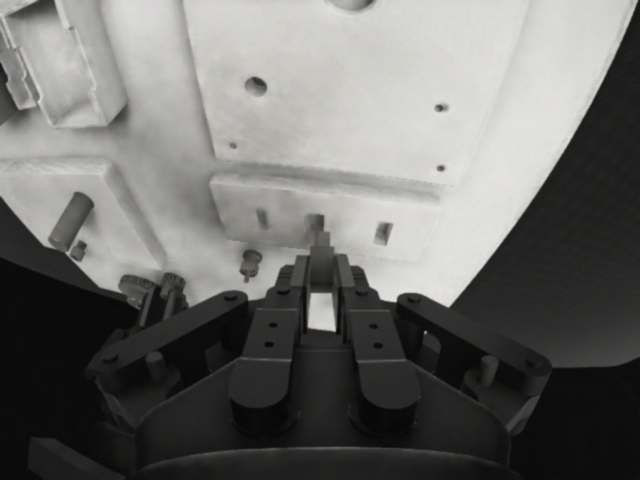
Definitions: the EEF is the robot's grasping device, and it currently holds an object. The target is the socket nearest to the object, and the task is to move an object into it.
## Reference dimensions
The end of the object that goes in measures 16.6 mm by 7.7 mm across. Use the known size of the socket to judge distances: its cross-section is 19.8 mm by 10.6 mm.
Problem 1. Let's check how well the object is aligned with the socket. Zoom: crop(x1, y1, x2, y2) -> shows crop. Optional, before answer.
crop(260, 200, 370, 310)
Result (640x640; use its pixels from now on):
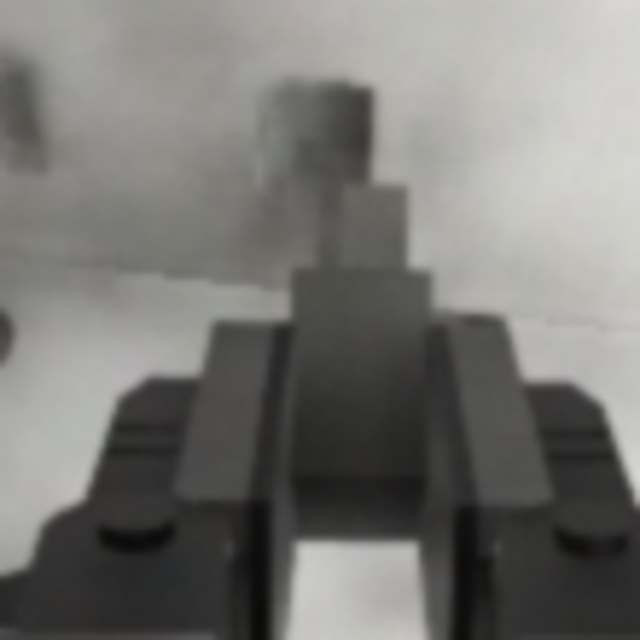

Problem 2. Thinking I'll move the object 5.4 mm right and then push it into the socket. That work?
No. That move goes the wrong way. Swing the object's back end 7° left and 11° to the near side, pivoting on its leading end. Shift the object 5.4 mm left. Then guide it straight in.

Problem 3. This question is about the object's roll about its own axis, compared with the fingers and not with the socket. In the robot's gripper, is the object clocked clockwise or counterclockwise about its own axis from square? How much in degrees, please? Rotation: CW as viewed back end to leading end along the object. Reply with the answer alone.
0°

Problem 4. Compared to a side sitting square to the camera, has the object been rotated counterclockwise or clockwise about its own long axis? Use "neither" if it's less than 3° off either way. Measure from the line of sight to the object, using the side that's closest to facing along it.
neither

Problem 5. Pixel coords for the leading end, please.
[361, 222]

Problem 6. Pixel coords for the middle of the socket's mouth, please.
[313, 150]

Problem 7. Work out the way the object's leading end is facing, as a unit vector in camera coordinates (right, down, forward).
[0.02, -0.92, 0.40]

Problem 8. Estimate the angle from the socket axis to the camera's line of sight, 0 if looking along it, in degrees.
53°

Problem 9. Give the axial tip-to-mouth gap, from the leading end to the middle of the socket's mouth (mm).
7.3 mm
